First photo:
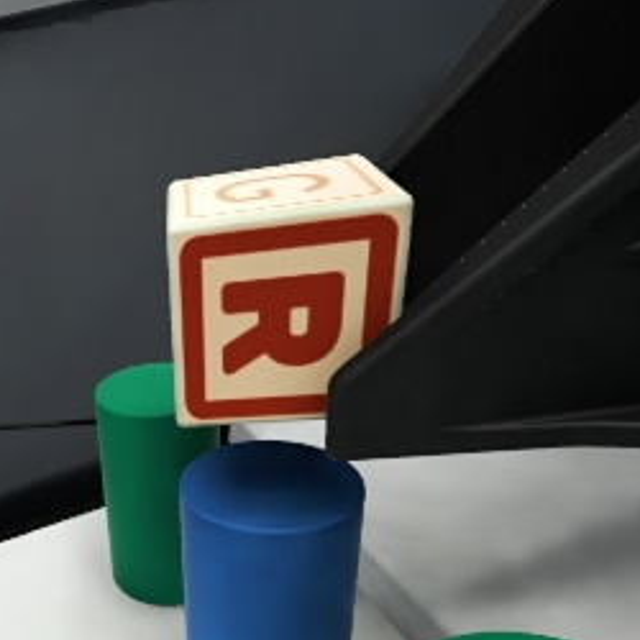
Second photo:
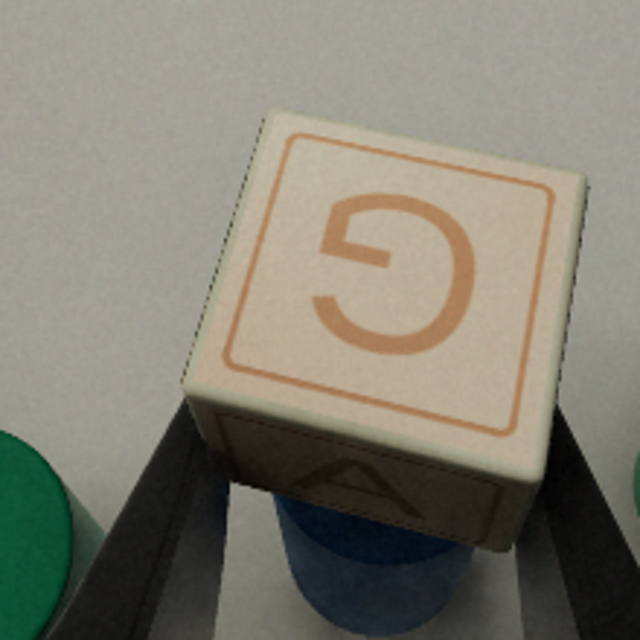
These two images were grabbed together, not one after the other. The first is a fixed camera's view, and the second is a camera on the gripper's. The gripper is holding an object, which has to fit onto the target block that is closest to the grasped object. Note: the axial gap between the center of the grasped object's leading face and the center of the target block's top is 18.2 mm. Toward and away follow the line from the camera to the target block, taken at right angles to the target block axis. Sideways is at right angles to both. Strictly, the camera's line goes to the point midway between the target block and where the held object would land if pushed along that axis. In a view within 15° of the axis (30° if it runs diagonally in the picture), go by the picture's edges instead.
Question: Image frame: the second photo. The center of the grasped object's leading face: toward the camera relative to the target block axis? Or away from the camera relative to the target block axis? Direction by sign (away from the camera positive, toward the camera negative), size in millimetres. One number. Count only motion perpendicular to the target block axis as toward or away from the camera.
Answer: 0

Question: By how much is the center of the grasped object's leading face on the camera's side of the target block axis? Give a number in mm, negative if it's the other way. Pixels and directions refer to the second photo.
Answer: 0

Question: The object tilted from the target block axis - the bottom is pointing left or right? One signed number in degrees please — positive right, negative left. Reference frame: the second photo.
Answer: -1

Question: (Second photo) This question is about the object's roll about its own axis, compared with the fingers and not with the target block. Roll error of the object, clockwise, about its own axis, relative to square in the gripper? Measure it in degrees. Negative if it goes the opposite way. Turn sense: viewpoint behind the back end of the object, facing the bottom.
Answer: 12

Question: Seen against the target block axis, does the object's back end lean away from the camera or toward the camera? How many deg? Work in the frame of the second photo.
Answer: 0°
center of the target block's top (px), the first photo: x=268, y=480
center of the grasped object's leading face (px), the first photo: x=269, y=381
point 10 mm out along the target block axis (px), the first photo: x=269, y=427
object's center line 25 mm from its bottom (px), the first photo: x=270, y=217
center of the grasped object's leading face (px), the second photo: x=388, y=383
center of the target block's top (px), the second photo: x=385, y=433
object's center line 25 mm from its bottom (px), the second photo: x=399, y=294
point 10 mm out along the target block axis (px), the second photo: x=387, y=408
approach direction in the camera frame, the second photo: [0.04, 0.52, 0.85]
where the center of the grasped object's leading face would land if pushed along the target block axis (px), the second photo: x=384, y=431
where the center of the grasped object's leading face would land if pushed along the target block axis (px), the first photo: x=266, y=480

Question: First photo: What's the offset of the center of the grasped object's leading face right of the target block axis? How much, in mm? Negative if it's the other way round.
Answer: 0

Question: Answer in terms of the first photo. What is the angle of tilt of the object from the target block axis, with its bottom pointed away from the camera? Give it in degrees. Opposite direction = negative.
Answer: -1
